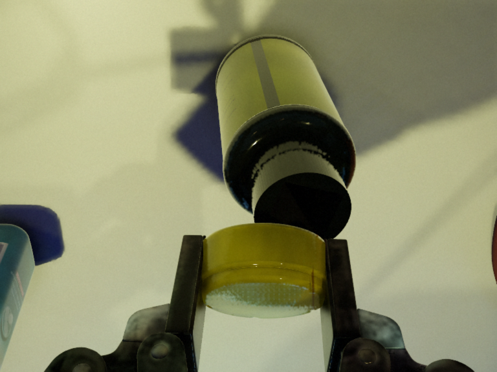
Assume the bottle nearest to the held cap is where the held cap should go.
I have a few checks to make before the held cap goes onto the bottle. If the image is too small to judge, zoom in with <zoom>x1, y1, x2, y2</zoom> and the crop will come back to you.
<zoom>100, 102, 370, 372</zoom>
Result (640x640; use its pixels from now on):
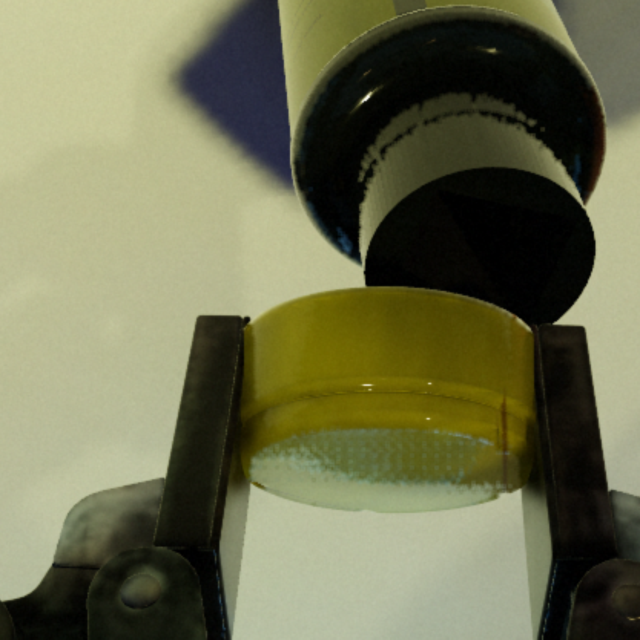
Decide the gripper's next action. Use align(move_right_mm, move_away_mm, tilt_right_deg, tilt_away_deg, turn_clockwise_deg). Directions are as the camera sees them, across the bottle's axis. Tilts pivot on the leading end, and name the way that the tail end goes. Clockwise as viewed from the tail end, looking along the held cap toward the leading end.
align(14.9, -2.7, 11, -25, 0)
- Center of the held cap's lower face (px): (387, 349)
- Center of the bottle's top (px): (479, 264)
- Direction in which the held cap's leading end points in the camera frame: [0.02, -0.87, 0.49]
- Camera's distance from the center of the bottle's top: 17.9 cm
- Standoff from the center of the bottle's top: 10.4 mm
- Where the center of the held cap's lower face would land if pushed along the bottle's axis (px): (379, 301)
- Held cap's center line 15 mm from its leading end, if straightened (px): (400, 429)
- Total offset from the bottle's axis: 15.1 mm
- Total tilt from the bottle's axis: 27°
